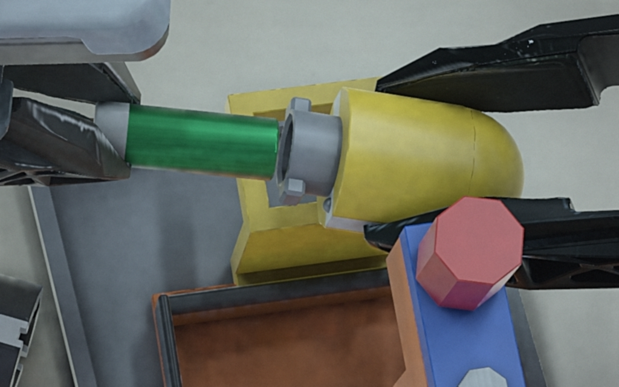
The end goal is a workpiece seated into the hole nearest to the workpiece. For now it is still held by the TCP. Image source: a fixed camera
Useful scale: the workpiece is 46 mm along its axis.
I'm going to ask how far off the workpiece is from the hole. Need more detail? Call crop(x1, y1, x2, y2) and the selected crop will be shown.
crop(70, 10, 360, 300)
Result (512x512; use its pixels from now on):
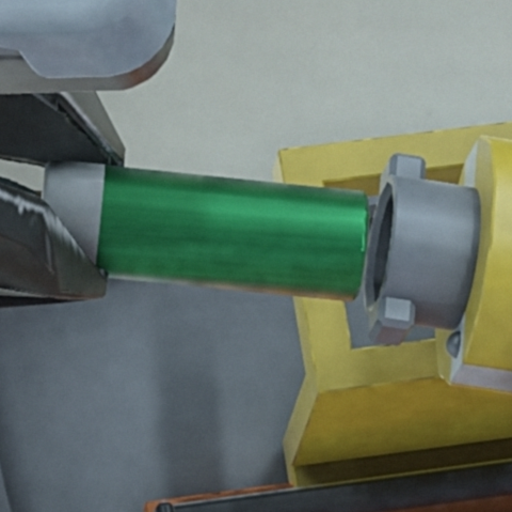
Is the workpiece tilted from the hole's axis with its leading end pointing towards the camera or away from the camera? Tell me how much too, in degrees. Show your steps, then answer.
If it were straight, the workpiece would be seen about 81° from end-on
It's seen about 85° from end-on
Its rear end leans 85 - 81 = 4° away from the camera, so its leading end points towards the camera
Answer: 4 deg towards
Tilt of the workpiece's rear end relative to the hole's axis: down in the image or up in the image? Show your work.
Leading end at (363, 247)
30 mm back along its center line: (143, 225)
If it were straight, that would be at (145, 213)
The difference has a component of 11.8 px down in the image
At about 7.43 px/mm, that's 11.8 / 7.43 = 1.6 mm
Its rear end leans asin(1.6 / 30) = 3° that way, so its leading end points up in the image
Answer: Down
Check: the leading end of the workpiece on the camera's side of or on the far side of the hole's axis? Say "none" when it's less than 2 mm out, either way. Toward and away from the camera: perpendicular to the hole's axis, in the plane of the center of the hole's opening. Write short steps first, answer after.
Leading end at (363, 247), hole at (379, 245)
Gap along the axis ≈ 3.0 mm
Pushed straight in, it lands at (384, 250)
Its miss has a component of 6.3 px towards the camera
Scale that way ≈ 1.17 px/mm
Offset = 6.3 / 1.17 = 5.4 mm
Answer: Camera's side
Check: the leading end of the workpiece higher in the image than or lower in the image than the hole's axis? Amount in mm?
0.5 mm lower
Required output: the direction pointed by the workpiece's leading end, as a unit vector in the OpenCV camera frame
[0.99, 0.10, 0.10]
